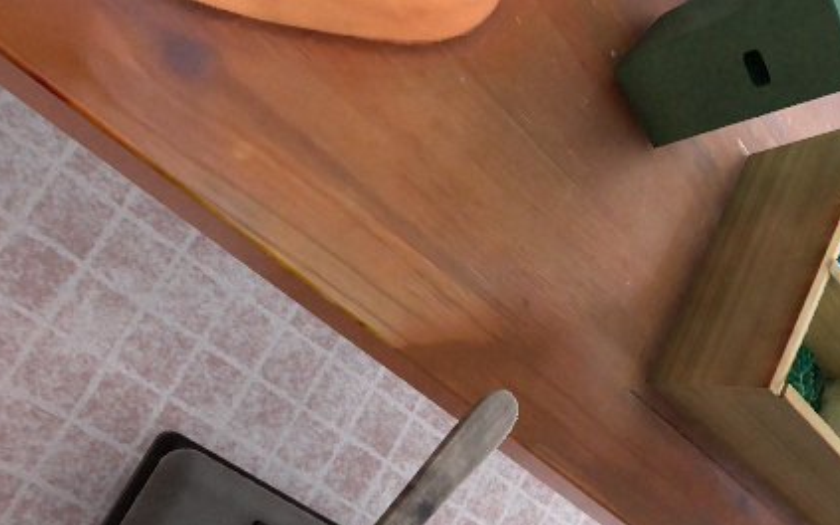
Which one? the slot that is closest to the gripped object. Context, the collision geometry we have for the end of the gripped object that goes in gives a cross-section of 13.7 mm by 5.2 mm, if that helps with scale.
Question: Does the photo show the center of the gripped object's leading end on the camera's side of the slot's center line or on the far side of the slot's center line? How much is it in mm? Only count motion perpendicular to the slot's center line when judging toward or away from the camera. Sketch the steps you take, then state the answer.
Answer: Leading end at (509,397), slot at (756,68)
Gap along the axis ≈ 174.5 mm
Pushed straight in, it lands at (777,59)
Its miss has a component of 17.9 px towards the camera
Scale that way ≈ 2.81 px/mm
Offset = 17.9 / 2.81 = 6.4 mm
So: 6.4 mm to the camera's side
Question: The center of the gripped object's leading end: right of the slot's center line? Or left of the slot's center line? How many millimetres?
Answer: 4.0 mm right
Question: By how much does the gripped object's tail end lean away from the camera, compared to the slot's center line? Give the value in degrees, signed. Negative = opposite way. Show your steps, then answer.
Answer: If it were straight, the gripped object would be seen about 66° from end-on
It's seen about 52° from end-on
Its tail end leans 66 - 52 = 14° towards the camera, so its leading end points away from the camera
So: -14
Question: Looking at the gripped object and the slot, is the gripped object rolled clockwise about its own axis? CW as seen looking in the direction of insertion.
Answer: No
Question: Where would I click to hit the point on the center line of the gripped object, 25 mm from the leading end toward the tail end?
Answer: (463,450)
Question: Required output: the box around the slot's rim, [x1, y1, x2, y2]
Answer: [743, 49, 770, 87]
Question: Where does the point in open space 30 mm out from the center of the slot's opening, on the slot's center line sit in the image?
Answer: (718,116)
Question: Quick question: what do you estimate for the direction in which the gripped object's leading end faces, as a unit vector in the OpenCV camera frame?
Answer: [0.66, -0.60, 0.46]
